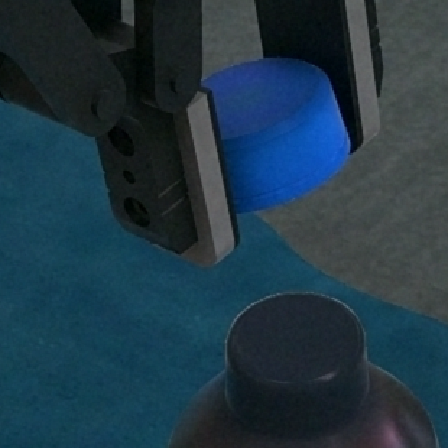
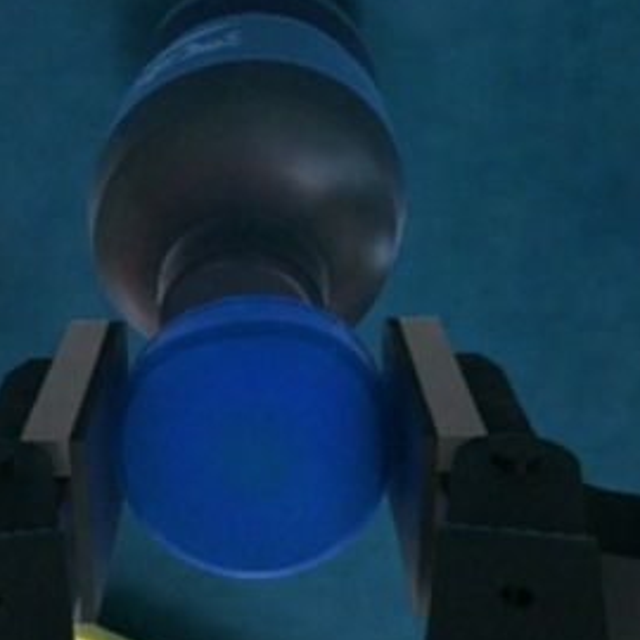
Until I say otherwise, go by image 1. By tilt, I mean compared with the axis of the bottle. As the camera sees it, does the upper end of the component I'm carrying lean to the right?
No

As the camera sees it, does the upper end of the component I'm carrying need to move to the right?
Yes

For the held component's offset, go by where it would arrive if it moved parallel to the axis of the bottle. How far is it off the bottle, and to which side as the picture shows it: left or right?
5 mm to the left

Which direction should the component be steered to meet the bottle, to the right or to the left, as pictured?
It should be steered to the right.

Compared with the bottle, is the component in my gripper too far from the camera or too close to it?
It's too far from the camera.

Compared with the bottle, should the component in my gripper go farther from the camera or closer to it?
It should go closer to the camera.

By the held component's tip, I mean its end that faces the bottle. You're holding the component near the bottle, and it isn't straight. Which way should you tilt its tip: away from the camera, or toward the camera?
away

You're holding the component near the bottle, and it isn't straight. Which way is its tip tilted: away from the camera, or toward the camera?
toward

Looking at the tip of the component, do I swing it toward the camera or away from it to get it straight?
Away
